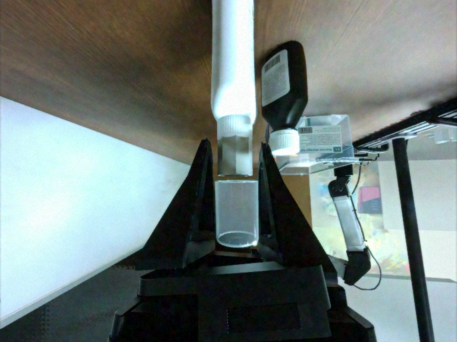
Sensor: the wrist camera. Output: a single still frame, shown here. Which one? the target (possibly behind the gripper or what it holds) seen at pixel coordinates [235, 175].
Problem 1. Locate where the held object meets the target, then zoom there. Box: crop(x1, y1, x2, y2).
crop(200, 170, 300, 270)
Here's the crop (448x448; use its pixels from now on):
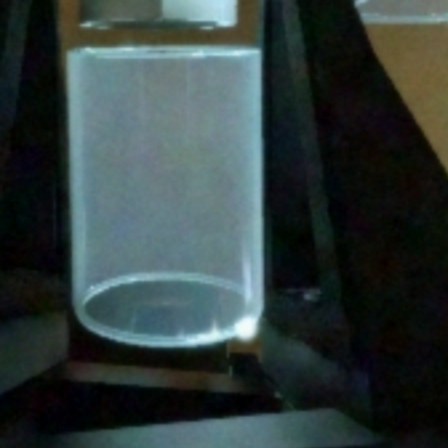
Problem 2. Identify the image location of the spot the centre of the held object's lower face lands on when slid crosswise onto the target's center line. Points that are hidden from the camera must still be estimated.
[157, 49]
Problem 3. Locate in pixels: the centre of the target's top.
[157, 24]
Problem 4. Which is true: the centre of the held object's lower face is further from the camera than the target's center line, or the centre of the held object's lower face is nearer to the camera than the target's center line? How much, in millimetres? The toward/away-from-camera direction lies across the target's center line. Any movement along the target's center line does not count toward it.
Unclear from this view: probably between 16.0 mm nearer and 9.0 mm further. I'd look again from closer, or from another side.
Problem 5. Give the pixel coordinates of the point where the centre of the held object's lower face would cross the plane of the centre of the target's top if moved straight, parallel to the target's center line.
[163, 23]
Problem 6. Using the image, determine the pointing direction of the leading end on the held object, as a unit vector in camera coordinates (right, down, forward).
[-0.02, -1.00, 0.03]
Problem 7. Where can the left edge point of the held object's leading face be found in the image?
[67, 49]
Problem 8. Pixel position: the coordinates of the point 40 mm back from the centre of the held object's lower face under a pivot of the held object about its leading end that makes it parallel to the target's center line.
[165, 303]
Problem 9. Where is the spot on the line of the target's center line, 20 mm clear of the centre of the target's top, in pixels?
[158, 147]
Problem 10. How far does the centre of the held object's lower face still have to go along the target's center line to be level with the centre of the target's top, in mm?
4.0 mm
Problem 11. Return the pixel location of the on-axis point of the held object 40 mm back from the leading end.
[167, 298]
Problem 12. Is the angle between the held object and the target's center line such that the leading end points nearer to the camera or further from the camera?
Nearer
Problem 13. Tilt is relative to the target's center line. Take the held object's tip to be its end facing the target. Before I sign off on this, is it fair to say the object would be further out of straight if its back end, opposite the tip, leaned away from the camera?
Yes
